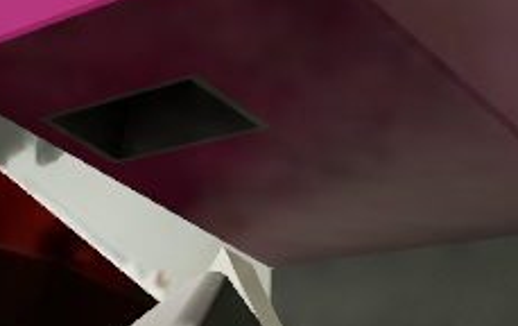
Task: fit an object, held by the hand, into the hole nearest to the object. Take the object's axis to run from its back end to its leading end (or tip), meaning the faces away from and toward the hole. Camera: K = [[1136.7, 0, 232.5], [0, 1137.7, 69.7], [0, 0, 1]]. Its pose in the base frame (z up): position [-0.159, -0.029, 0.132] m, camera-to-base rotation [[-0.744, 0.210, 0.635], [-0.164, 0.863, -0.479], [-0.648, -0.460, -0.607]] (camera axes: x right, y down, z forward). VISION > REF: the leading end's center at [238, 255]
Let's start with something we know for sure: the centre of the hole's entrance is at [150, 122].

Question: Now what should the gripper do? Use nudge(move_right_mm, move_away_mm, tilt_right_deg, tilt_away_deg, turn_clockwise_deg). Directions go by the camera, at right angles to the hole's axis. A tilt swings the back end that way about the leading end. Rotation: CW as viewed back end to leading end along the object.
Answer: nudge(-14.2, -4.0, -3, -6, -17)

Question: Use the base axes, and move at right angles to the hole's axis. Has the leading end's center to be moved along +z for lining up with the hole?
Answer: yes

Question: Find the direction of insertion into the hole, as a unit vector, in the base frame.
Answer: [0.00, -1.00, 0.00]

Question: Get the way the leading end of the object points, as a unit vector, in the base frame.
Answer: [-0.04, -0.99, 0.11]

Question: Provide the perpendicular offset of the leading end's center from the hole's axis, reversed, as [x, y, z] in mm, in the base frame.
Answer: [6.8, 0.0, 13.1]

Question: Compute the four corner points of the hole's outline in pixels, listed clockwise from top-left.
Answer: [47, 119], [189, 79], [259, 126], [117, 160]

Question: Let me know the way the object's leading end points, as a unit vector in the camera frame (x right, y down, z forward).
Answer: [0.12, -0.92, 0.38]

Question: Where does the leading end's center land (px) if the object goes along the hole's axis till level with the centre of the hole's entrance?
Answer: [255, 156]
